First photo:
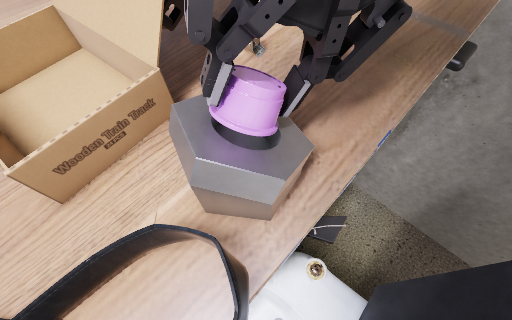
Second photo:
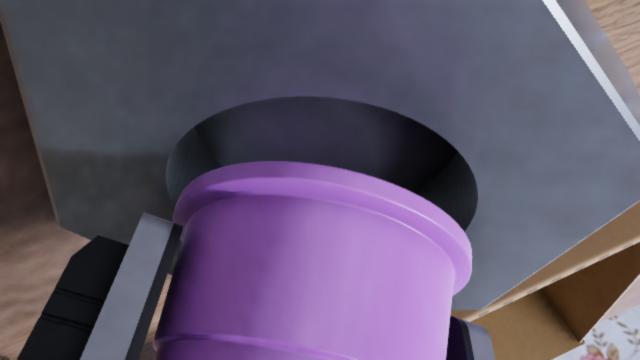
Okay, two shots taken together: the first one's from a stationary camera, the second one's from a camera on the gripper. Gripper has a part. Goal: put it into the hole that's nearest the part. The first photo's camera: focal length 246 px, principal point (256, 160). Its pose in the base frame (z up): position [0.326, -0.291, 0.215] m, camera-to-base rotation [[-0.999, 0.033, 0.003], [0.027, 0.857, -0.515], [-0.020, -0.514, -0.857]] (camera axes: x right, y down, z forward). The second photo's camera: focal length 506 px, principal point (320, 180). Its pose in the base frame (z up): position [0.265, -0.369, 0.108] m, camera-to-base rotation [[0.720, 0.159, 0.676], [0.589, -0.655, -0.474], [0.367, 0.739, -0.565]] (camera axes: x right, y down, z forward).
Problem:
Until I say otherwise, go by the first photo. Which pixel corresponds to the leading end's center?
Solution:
(243, 117)

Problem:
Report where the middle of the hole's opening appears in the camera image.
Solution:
(247, 125)

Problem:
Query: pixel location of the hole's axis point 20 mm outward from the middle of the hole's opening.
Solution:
(254, 105)

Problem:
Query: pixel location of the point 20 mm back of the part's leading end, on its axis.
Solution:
(251, 94)

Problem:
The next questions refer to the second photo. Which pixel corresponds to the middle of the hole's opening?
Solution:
(319, 207)

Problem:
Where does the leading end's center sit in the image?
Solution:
(321, 243)

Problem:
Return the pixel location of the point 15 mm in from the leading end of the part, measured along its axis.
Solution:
(306, 317)

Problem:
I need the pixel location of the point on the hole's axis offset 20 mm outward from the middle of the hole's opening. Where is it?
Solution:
(310, 303)

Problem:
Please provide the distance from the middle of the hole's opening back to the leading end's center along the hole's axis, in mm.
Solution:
5

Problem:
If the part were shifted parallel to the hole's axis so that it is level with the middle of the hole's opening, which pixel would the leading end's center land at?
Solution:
(322, 222)

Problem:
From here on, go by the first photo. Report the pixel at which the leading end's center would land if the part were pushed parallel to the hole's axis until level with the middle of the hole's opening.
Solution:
(242, 122)

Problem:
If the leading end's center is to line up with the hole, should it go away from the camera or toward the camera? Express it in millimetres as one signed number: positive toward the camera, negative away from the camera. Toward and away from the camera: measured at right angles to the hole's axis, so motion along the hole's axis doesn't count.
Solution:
3

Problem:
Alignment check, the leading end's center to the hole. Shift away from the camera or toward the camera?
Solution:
toward

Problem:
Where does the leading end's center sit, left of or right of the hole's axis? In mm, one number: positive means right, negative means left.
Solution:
-5

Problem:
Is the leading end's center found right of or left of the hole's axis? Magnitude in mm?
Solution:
5 mm left

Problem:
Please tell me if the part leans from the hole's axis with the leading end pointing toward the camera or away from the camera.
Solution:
toward

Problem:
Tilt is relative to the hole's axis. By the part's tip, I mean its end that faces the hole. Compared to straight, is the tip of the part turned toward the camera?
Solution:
Yes

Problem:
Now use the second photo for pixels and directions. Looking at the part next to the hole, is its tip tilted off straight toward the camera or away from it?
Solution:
Its tip is tilted off toward the camera.

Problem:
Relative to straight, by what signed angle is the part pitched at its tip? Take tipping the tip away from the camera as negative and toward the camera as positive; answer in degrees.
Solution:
+5°

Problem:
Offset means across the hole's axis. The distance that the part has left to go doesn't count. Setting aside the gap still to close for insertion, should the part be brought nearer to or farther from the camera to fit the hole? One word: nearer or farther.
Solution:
nearer

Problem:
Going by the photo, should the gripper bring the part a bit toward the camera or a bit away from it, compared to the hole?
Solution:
A bit toward the camera, 5 mm.

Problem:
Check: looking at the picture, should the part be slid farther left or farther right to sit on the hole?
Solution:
Farther left

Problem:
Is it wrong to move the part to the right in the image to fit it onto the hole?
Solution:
Yes
